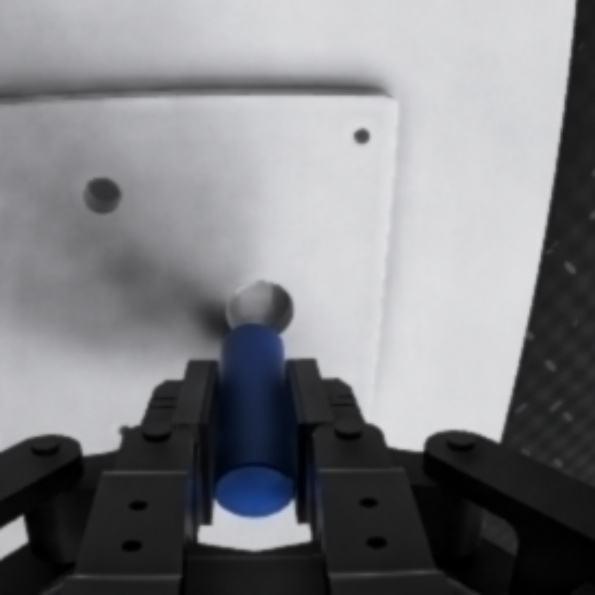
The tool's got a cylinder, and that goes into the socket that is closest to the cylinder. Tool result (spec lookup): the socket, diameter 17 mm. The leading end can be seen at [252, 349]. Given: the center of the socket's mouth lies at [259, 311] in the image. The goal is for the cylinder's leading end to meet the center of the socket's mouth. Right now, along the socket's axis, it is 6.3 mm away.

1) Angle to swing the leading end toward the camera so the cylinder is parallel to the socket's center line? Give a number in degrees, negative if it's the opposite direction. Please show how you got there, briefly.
Leading end at [252, 349]
30 mm back along its center line: [253, 428]
If it were straight, that would be at [263, 422]
The difference has a component of 5.3 px away from the camera
At about 3.6 px/mm, that's 5.3 / 3.6 = 1.5 mm
Its rear end leans asin(1.5 / 30) = 3° that way, so its leading end points toward the camera
=> -3

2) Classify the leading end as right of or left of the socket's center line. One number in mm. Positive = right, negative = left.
-3.5

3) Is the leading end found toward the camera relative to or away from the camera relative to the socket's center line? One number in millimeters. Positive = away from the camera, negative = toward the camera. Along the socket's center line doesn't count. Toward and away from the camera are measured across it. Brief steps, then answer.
Leading end at [252, 349], socket at [259, 311]
Gap along the axis ≈ 6.3 mm
Pushed straight in, it lands at [250, 336]
Its miss has a component of 22.6 px away from the camera
Scale that way ≈ 3.36 px/mm
Offset = 22.6 / 3.36 = 6.7 mm
=> +6.7

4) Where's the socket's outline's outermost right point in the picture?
[293, 306]

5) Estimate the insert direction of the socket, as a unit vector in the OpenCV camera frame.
[-0.12, -0.42, 0.90]

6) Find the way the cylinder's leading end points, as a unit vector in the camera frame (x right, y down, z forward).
[-0.04, -0.48, 0.88]

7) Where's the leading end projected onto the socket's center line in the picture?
[262, 324]

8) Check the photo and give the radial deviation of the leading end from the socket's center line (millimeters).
7.6 mm
